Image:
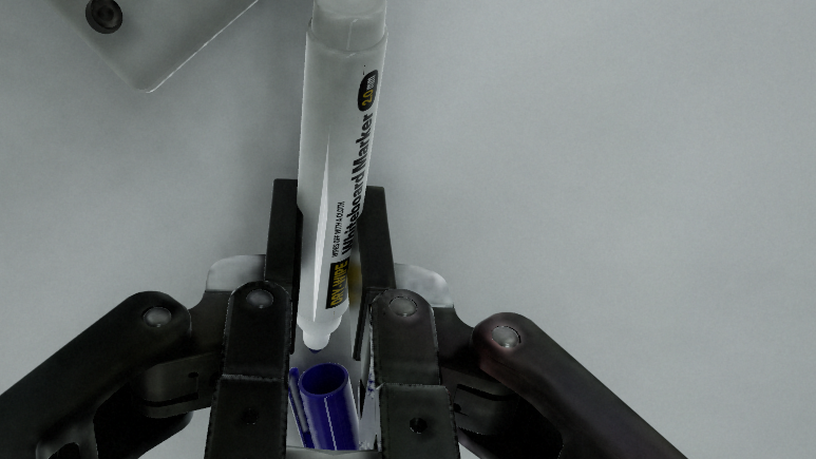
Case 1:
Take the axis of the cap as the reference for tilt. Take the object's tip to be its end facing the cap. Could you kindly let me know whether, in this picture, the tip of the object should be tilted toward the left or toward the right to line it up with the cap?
The tip should be tilted toward the right.
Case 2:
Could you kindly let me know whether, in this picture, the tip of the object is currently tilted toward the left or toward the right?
The tip is tilted toward the left.
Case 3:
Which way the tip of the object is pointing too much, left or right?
It points too much to the left.
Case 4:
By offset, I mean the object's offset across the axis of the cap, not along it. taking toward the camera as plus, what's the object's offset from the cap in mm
+2.9 mm
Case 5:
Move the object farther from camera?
Yes
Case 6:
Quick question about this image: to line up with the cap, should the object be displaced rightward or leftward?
It should be displaced rightward.
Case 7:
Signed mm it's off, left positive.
0.6 mm
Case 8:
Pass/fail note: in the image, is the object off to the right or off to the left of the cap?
Off to the left
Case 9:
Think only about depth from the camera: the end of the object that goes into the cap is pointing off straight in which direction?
Away from the camera
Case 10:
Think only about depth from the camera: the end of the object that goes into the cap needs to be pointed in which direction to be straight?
Toward the camera
